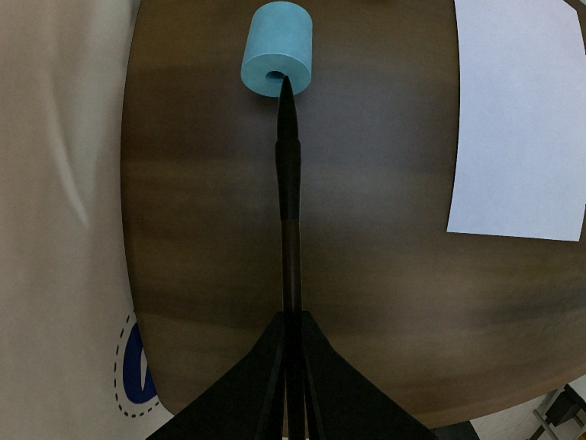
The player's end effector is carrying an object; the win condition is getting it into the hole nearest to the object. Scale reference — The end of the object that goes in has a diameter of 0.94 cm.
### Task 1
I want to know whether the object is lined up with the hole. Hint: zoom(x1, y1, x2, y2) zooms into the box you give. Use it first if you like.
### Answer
zoom(250, 30, 350, 130)
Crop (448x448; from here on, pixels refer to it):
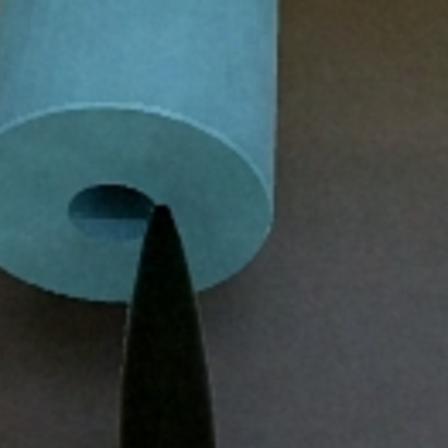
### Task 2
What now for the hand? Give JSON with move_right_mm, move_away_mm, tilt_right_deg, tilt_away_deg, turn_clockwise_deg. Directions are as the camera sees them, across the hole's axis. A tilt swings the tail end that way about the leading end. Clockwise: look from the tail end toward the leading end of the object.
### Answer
{"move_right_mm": -5.3, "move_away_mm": 2.7, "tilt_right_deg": -5, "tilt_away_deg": -1, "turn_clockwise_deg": 0}
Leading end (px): (161, 205)
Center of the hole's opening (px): (113, 213)
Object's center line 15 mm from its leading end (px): (163, 312)
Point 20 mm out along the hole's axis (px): (97, 355)
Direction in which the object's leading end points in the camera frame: [-0.03, -0.99, 0.17]
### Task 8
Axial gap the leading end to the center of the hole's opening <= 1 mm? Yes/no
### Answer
Yes
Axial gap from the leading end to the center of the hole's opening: 0.4 mm
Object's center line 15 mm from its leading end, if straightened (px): (152, 310)
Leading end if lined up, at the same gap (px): (112, 216)
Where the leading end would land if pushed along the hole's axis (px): (161, 202)
